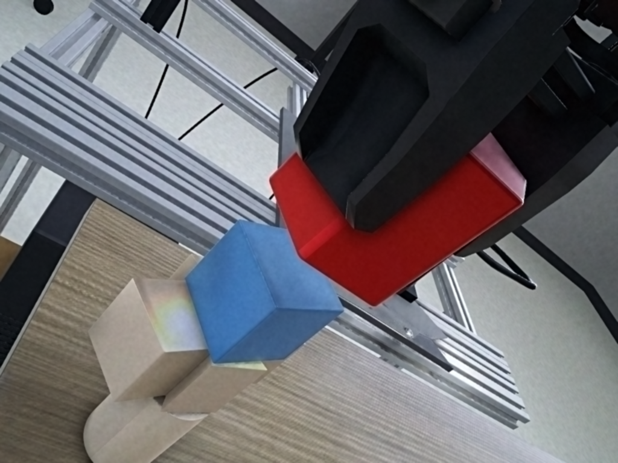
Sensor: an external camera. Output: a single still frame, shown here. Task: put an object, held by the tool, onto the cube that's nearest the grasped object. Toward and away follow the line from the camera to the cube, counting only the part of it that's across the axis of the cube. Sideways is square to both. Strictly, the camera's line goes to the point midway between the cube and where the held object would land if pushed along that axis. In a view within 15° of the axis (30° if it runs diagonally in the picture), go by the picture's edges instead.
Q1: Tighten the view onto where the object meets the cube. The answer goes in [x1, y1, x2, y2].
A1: [100, 93, 470, 463]
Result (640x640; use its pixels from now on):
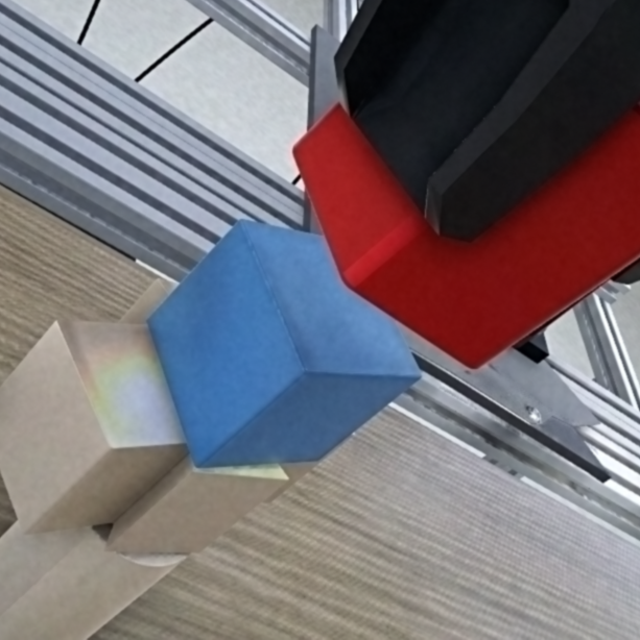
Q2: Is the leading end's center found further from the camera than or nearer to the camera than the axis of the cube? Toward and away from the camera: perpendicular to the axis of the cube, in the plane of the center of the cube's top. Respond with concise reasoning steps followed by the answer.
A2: Leading end at x=407, y=237, cube at x=334, y=298
Gap along the axis ≈ 23.7 mm
Pushed straight on, it lands at x=307, y=330
Its miss has a component of 41.2 px nearer to the camera
Scale that way ≈ 3.25 px/mm
Offset = 41.2 / 3.25 = 12.7 mm
Answer: Nearer
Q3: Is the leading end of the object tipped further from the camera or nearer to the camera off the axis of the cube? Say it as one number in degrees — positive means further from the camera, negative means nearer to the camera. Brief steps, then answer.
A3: If it were straight, the object would be seen about 65° from end-on
It's seen about 64° from end-on
Its back end leans 65 - 64 = 1° nearer to the camera, so its leading end points further from the camera
Answer: 1
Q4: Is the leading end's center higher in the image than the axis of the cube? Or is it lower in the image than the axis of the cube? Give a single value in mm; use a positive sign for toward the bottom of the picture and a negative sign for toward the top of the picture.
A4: 0.8
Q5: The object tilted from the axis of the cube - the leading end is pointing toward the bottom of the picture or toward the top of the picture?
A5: Up
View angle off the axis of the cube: 59 degrees
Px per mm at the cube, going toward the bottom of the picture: 5.9
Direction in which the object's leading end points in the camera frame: [-0.66, 0.57, 0.48]
